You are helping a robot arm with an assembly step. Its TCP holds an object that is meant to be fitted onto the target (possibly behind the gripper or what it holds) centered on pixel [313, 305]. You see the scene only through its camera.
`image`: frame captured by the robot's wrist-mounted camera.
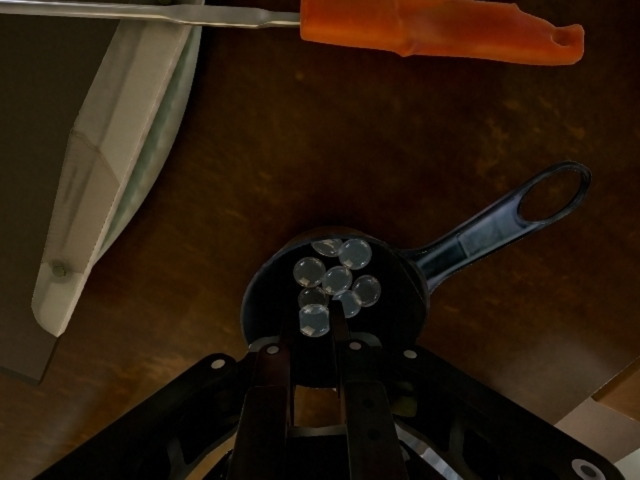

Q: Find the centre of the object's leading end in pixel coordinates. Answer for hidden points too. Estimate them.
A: (314, 316)
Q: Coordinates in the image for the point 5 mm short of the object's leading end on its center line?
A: (314, 322)
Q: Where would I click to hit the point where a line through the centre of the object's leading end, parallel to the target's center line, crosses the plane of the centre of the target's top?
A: (313, 298)
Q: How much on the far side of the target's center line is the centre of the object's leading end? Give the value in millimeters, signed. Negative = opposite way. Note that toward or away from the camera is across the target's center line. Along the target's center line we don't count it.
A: -5
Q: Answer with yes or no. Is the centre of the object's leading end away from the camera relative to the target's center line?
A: no
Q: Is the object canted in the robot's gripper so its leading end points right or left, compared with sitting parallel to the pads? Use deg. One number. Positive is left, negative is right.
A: 0
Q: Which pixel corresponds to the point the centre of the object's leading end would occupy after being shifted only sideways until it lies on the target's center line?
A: (314, 323)
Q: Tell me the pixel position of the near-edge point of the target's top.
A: (313, 297)
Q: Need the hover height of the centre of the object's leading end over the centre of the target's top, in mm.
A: 17 mm
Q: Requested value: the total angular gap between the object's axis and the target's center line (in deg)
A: 1 deg
